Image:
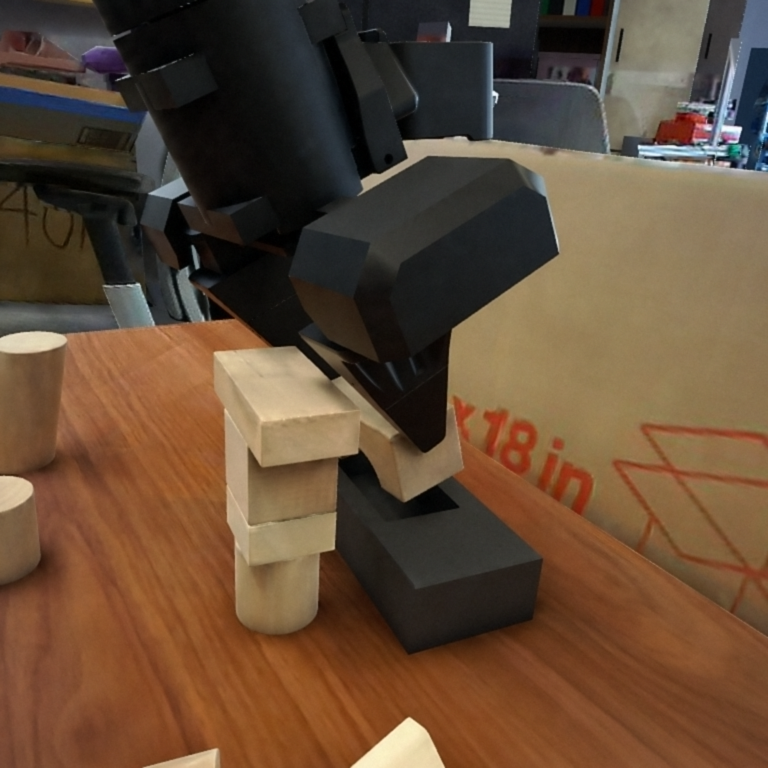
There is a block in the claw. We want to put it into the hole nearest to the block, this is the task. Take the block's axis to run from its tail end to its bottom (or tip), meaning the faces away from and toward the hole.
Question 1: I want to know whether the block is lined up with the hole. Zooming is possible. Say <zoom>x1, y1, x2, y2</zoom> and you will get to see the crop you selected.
<zoom>260, 320, 510, 570</zoom>
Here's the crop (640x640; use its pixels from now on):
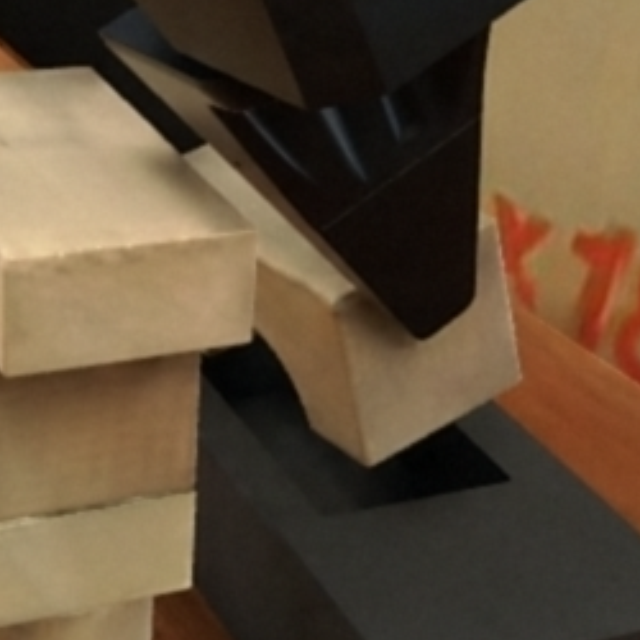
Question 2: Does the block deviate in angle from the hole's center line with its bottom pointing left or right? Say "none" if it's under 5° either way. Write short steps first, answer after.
Bottom at (333, 353)
20 mm back along its center line: (310, 246)
If it were straight, that would be at (342, 239)
The difference has a component of 30.8 px left
At about 6.38 px/mm, that's 30.8 / 6.38 = 4.8 mm
Its tail end leans asin(4.8 / 20) = 14° that way, so its bottom points right
Answer: right
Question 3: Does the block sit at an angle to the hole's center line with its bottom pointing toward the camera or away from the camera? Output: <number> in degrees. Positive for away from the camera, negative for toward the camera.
6
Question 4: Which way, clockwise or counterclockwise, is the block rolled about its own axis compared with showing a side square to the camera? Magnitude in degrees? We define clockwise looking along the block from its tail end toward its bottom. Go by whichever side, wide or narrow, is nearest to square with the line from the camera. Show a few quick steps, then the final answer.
Across its bottom, its midline runs from (257, 393) to (405, 315)
Square to the camera, that would run from (243, 372) to (422, 334)
So it's rolled about 28° counterclockwise
Answer: counterclockwise, 28°
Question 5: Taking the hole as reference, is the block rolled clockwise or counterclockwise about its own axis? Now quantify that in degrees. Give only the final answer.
counterclockwise, 9°
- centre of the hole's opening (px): (328, 400)
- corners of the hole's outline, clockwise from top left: (166, 330), (333, 306), (514, 480), (322, 517)
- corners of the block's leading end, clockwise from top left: (163, 327), (304, 258), (524, 383), (368, 471)
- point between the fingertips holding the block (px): (309, 250)
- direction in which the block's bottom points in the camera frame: [0.18, 0.89, 0.43]
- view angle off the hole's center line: 62°
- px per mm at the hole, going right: 6.2
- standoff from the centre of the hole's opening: 8.4 mm
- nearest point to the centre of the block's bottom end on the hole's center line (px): (332, 354)
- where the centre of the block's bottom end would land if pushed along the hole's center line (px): (329, 399)
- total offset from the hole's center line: 0.3 mm
